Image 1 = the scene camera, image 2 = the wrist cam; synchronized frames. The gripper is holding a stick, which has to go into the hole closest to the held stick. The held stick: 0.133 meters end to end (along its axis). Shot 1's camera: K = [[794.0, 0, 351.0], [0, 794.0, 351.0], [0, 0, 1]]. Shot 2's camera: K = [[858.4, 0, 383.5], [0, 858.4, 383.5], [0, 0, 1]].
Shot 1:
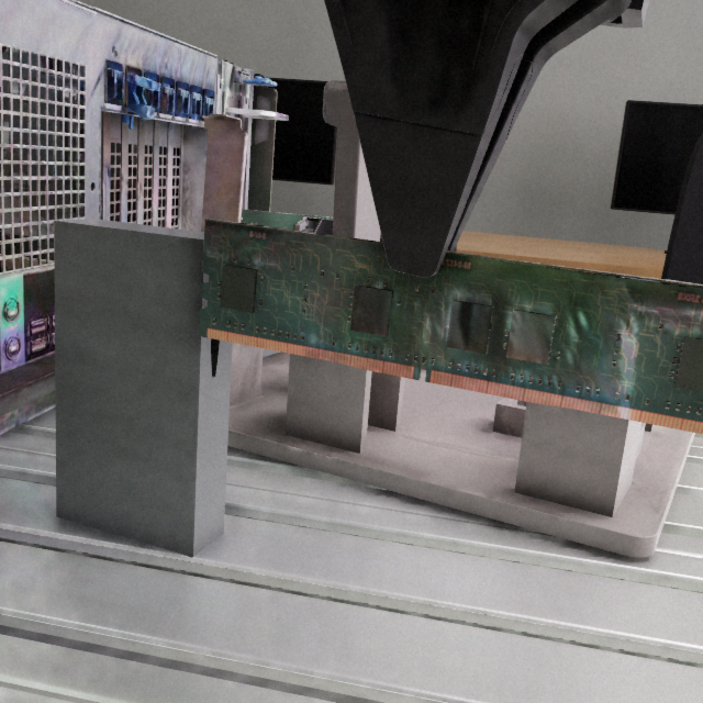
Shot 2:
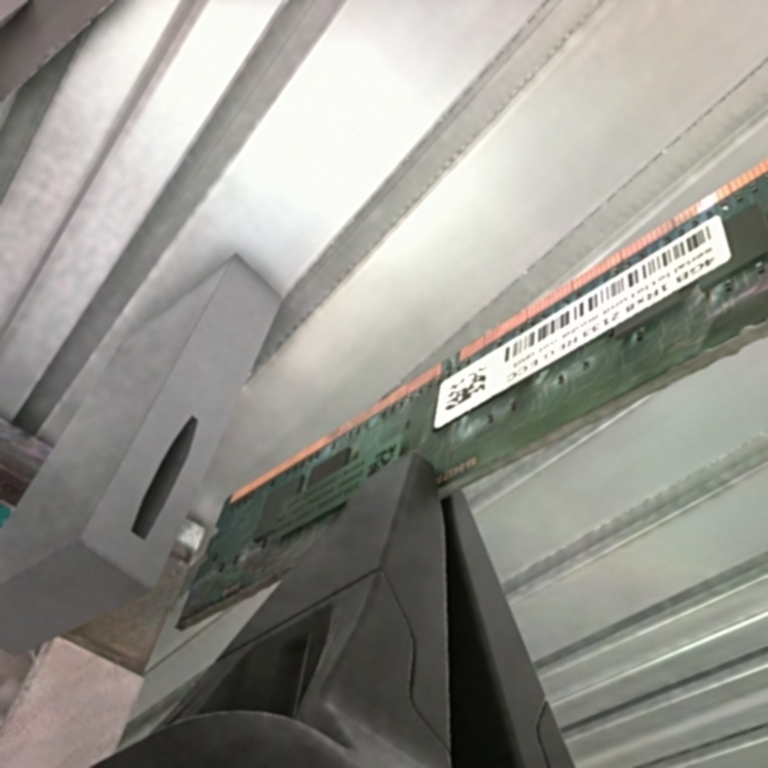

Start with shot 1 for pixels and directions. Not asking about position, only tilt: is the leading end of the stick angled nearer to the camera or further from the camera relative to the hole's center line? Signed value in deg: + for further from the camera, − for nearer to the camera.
-2

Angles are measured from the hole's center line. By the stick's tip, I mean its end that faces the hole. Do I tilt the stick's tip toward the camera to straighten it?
No.

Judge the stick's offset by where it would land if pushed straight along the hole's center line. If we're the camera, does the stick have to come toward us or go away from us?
away from us

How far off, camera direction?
16 mm too close to the camera.

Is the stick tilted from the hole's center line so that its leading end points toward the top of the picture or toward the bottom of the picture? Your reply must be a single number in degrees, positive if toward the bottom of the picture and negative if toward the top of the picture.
-1

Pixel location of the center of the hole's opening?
(216, 321)

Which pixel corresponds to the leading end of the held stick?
(202, 278)

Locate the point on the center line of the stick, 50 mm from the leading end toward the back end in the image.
(385, 308)

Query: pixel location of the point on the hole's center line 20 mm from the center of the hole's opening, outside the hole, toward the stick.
(279, 332)

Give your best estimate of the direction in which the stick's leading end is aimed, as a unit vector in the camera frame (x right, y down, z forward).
[-0.93, -0.17, 0.32]

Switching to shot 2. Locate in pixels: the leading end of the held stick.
(204, 560)

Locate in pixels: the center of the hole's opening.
(168, 472)

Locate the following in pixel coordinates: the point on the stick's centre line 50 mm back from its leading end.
(392, 452)

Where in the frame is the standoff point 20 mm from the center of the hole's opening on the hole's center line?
(232, 434)

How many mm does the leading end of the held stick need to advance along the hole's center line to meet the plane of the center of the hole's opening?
4 mm

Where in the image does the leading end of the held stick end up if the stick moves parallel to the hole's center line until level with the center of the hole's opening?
(193, 566)

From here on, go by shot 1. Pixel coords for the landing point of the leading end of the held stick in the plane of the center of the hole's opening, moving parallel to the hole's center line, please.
(191, 276)

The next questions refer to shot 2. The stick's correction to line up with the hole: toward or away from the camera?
Away
